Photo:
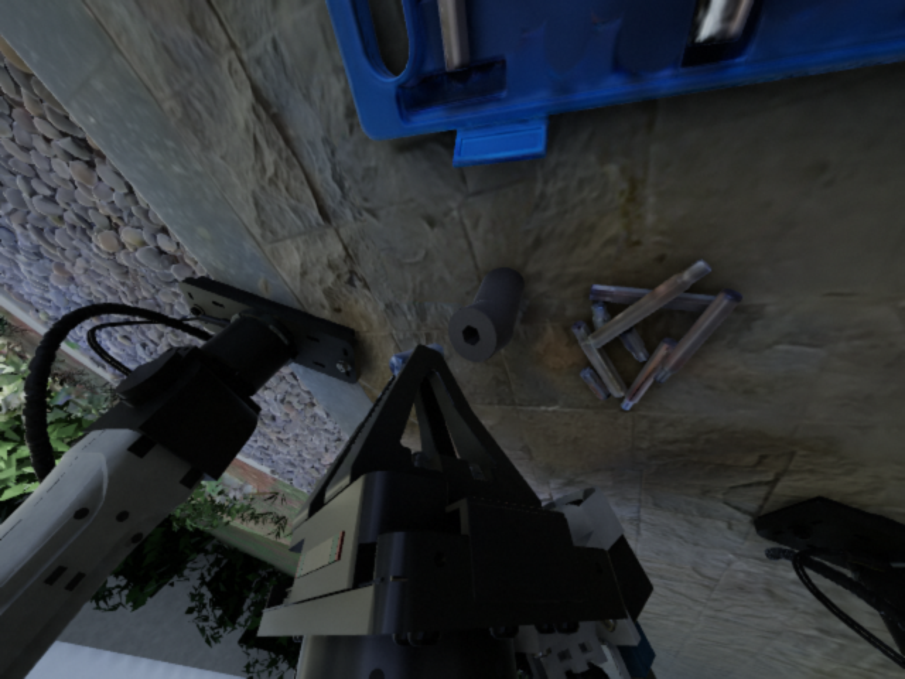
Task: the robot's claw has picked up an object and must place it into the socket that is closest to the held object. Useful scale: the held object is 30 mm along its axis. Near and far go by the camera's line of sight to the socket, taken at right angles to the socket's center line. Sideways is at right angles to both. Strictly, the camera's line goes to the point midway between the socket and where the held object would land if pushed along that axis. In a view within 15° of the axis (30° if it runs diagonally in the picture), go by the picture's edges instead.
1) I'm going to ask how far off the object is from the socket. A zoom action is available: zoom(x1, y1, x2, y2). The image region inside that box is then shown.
zoom(350, 270, 500, 420)
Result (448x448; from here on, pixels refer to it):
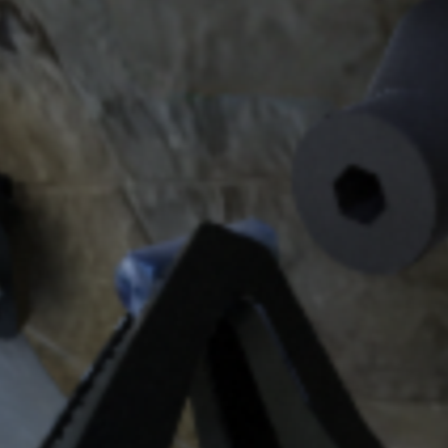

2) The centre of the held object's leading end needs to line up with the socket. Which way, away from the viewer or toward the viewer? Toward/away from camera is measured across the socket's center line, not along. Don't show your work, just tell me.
Toward

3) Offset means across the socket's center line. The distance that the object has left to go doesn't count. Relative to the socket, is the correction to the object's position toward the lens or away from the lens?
Toward the lens

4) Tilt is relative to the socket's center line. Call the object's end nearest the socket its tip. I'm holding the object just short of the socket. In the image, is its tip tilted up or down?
Down

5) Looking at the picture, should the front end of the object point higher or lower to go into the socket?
higher
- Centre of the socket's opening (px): [359, 195]
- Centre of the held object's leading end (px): [260, 246]
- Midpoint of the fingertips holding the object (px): [211, 264]
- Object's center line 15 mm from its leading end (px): [201, 265]
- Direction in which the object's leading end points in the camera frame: [0.63, -0.18, 0.76]
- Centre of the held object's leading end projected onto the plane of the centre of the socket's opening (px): [321, 213]
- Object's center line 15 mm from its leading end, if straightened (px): [205, 276]
